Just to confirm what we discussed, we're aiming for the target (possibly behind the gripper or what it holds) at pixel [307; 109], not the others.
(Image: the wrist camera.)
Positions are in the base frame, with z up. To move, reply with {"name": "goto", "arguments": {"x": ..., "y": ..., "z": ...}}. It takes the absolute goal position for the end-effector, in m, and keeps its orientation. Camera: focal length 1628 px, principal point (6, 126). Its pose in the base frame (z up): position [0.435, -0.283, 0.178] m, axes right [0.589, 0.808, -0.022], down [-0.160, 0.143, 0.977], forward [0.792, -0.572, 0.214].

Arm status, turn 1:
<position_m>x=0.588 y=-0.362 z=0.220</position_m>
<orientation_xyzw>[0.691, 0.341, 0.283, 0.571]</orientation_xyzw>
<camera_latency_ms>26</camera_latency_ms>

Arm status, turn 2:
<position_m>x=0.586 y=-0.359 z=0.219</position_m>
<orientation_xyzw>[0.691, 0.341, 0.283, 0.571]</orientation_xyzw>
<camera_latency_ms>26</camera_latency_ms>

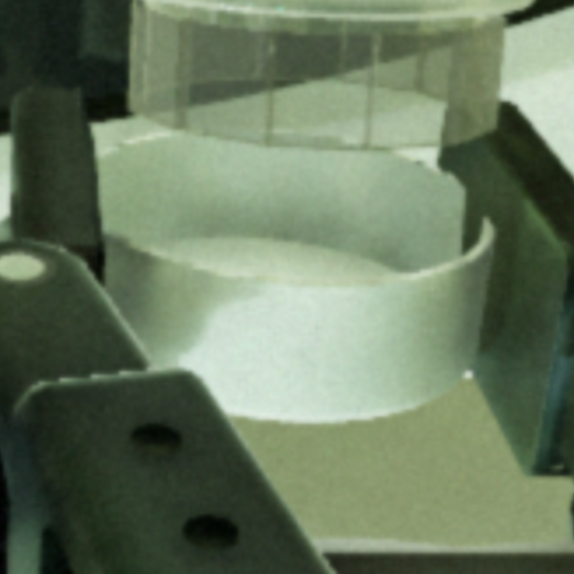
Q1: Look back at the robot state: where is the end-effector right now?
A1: x=0.586 y=-0.359 z=0.219

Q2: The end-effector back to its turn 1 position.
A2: {"name": "goto", "arguments": {"x": 0.588, "y": -0.362, "z": 0.220}}

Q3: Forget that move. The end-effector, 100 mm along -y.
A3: {"name": "goto", "arguments": {"x": 0.586, "y": -0.459, "z": 0.219}}
